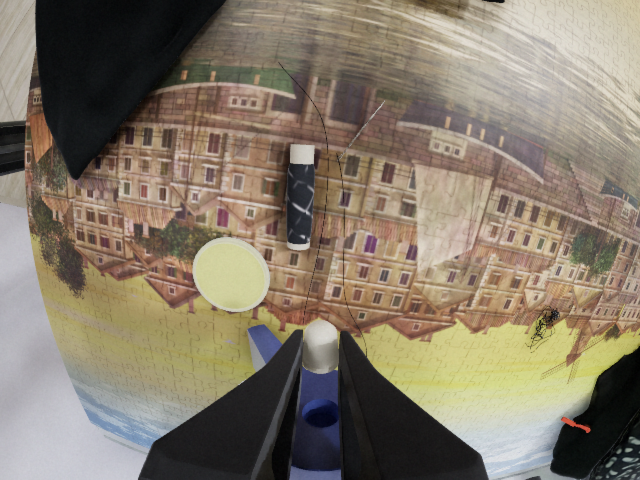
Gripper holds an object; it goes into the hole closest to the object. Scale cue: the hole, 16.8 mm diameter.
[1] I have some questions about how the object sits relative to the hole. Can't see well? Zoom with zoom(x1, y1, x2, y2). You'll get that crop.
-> zoom(230, 270, 420, 460)
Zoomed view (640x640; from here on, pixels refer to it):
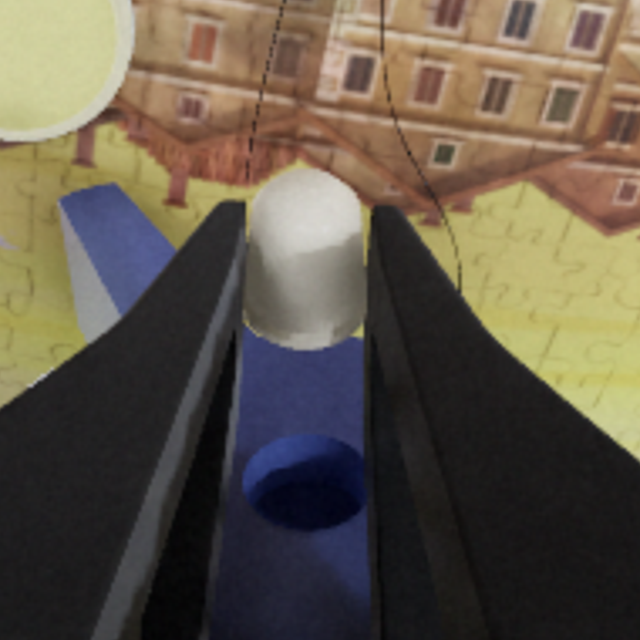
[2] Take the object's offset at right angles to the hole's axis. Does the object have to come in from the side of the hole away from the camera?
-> Yes
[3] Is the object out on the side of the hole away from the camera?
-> Yes
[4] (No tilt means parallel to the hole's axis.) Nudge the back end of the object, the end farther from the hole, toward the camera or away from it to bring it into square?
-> Away from it
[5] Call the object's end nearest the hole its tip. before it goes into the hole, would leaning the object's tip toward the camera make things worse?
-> no
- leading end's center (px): [305, 295]
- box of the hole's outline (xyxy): [242, 434, 372, 530]
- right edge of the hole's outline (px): [372, 480]
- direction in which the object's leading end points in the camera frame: [0.01, 0.86, 0.51]
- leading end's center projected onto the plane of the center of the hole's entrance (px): [305, 452]
